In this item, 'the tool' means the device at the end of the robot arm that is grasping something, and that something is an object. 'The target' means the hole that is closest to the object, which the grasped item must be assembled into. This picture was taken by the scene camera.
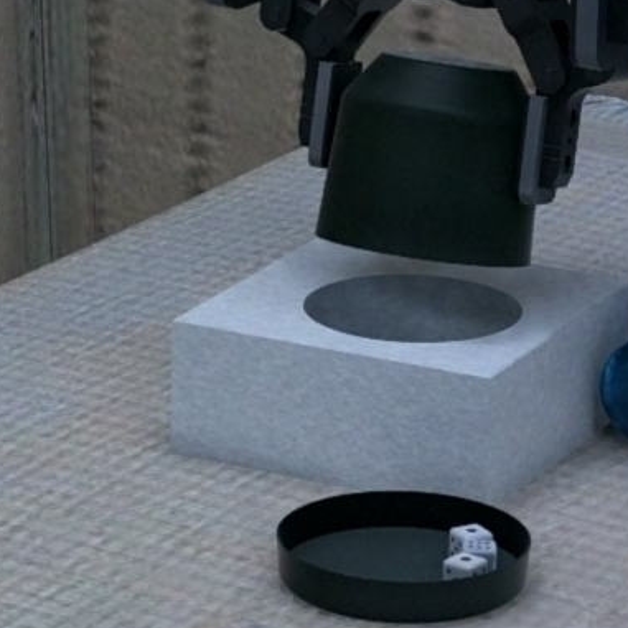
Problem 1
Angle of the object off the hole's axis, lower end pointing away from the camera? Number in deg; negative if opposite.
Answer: -11
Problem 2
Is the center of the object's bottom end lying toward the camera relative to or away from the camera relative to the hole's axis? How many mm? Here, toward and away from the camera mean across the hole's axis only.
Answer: Toward, 5.9 mm
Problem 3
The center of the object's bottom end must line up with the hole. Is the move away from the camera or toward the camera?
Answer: Away
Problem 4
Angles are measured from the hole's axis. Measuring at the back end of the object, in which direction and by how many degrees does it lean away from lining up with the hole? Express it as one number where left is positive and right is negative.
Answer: -6°
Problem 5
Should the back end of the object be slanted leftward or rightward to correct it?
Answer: It should be slanted leftward.
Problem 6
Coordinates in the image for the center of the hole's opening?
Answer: [412, 307]
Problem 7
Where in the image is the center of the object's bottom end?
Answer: [422, 248]
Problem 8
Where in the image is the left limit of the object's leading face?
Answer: [314, 233]
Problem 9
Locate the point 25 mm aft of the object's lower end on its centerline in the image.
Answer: [432, 178]
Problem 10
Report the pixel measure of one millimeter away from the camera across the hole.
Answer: 0.9
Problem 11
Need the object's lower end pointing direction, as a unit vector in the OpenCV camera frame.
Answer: [-0.14, 0.98, 0.14]
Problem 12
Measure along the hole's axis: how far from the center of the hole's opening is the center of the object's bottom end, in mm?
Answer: 23.7 mm
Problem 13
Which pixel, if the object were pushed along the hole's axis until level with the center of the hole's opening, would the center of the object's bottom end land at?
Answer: [420, 313]
